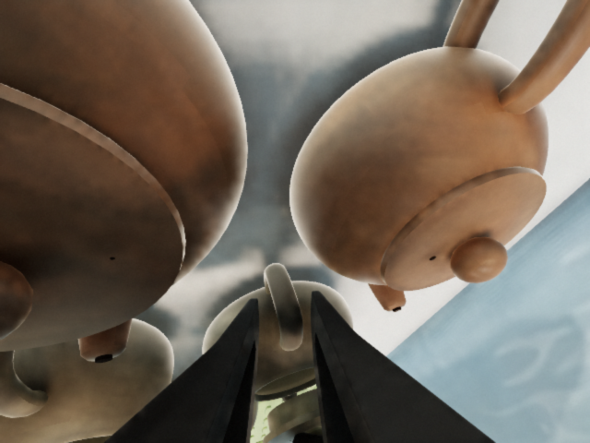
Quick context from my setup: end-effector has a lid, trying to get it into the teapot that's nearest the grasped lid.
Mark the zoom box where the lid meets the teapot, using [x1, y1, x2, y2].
[230, 303, 370, 443]
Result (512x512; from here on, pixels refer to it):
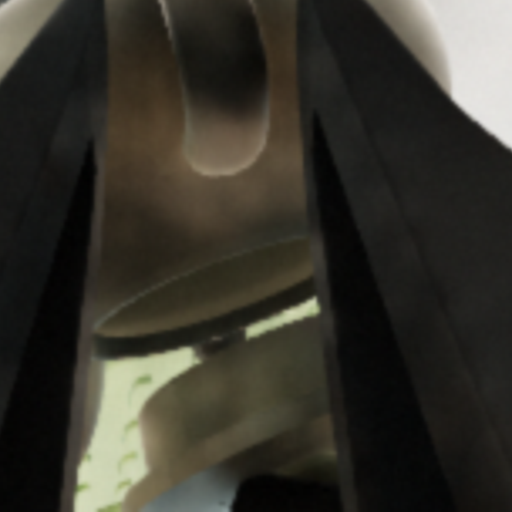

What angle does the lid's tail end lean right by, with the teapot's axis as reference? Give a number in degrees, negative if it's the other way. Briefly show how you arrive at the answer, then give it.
Leading end at [270, 363]
10 mm back along its center line: [297, 452]
If it were straight, that would be at [296, 452]
The difference has a component of 1.1 px right
At about 8.17 px/mm, that's 1.1 / 8.17 = 0.1 mm
Its tail end leans asin(0.1 / 10) = 1° that way, so its leading end points left
Answer: 1

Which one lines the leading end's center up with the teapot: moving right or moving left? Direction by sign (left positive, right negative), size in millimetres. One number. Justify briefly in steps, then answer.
Leading end at [270, 363], teapot at [232, 296]
Gap along the axis ≈ 9.3 mm
Pushed straight in, it lands at [248, 287]
Its miss has a component of 17.0 px right
Scale that way ≈ 7.41 px/mm
Offset = 17.0 / 7.41 = 2.3 mm
Answer: 2.3

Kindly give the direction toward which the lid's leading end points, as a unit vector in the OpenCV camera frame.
[-0.32, -0.68, 0.66]
